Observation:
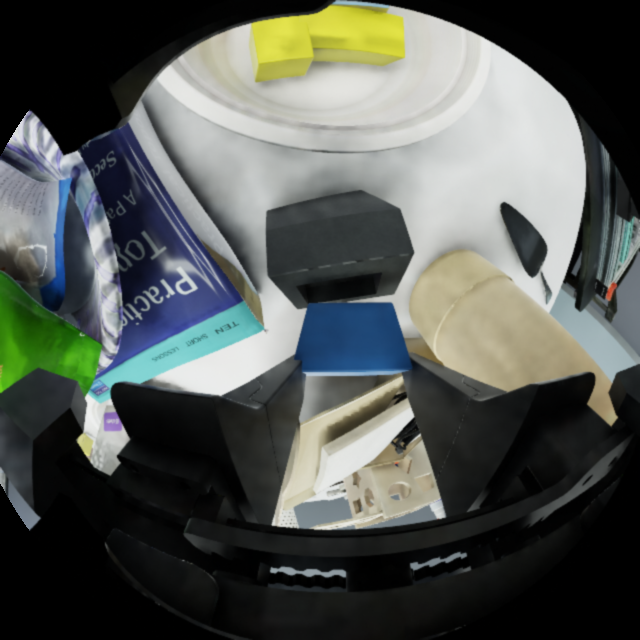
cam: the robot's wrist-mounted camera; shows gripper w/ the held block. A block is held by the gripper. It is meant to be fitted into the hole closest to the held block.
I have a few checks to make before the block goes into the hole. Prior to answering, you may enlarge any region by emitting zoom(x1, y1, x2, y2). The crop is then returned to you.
zoom(250, 200, 470, 420)
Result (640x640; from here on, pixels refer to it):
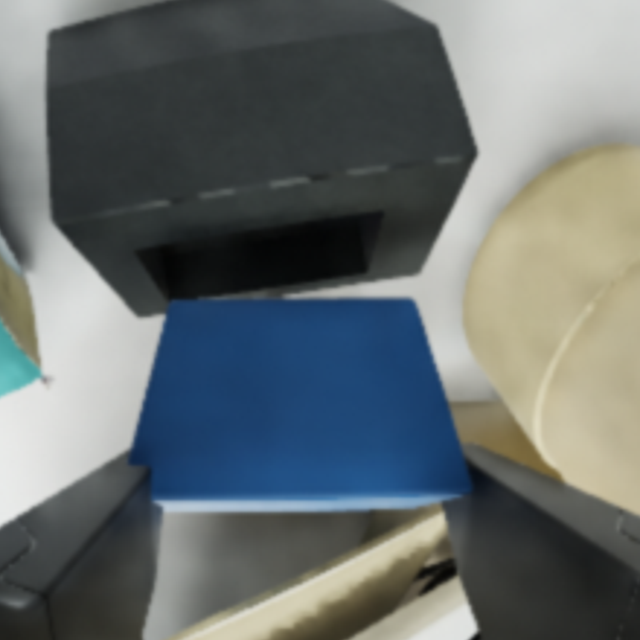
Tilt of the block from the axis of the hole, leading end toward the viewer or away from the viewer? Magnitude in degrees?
Away, 4°
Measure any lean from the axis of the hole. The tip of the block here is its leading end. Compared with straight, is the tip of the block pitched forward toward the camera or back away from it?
The tip is pitched back away from the camera.
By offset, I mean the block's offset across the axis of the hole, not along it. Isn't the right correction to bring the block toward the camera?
No
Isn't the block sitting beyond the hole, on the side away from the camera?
No
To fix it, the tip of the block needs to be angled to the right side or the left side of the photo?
It needs to be angled to the left side.
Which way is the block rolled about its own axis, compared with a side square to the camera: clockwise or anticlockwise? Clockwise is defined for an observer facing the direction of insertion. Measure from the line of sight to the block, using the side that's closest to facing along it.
Clockwise
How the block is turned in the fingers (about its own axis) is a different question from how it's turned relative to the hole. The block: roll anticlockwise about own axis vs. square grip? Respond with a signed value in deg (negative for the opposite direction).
0
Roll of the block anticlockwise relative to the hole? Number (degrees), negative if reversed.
-5
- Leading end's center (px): (286, 330)
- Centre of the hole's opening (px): (264, 262)
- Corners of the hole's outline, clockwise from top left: (132, 250), (384, 210), (367, 273), (169, 304)
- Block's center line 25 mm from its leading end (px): (290, 482)
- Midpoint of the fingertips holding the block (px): (297, 478)
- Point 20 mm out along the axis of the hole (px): (280, 367)
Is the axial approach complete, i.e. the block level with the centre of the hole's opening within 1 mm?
No
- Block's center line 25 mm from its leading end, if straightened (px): (309, 481)
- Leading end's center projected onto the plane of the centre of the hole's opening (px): (272, 239)
